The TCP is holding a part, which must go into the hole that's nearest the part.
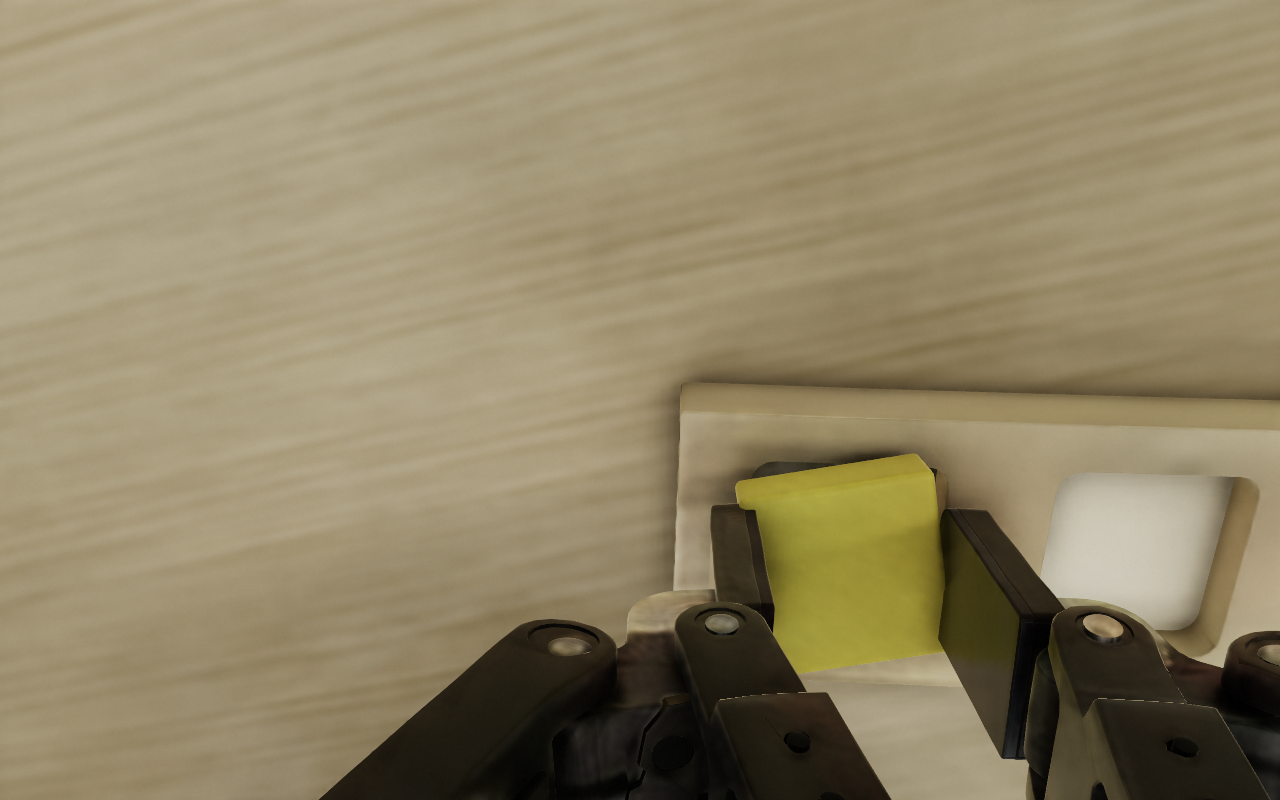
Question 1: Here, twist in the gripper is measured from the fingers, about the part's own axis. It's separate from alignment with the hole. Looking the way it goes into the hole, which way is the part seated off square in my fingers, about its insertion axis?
Counterclockwise

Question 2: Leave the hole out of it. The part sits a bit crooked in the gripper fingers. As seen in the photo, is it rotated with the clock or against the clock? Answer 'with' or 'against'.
against

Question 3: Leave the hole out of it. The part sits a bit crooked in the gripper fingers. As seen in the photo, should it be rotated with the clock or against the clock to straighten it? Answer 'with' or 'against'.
with

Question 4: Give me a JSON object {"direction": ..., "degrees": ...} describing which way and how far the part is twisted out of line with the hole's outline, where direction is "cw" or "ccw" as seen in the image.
{"direction": "ccw", "degrees": 11}

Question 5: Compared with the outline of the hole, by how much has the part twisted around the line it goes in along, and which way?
Anticlockwise, 11°.

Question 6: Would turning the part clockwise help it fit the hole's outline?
Yes.

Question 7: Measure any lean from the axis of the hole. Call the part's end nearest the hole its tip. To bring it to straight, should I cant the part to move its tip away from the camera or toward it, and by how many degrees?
Tip toward the camera, 8°

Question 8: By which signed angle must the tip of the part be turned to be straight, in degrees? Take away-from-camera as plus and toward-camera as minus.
-8°

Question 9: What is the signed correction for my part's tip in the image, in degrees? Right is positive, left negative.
4°

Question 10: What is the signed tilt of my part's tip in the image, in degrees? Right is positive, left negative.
-4°

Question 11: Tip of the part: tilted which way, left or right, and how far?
4° to the left

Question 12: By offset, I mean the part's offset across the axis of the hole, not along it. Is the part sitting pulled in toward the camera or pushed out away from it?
Pulled in toward the camera, 4.9 mm.

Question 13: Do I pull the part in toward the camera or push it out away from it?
Push it out away from the camera, 4.9 mm.
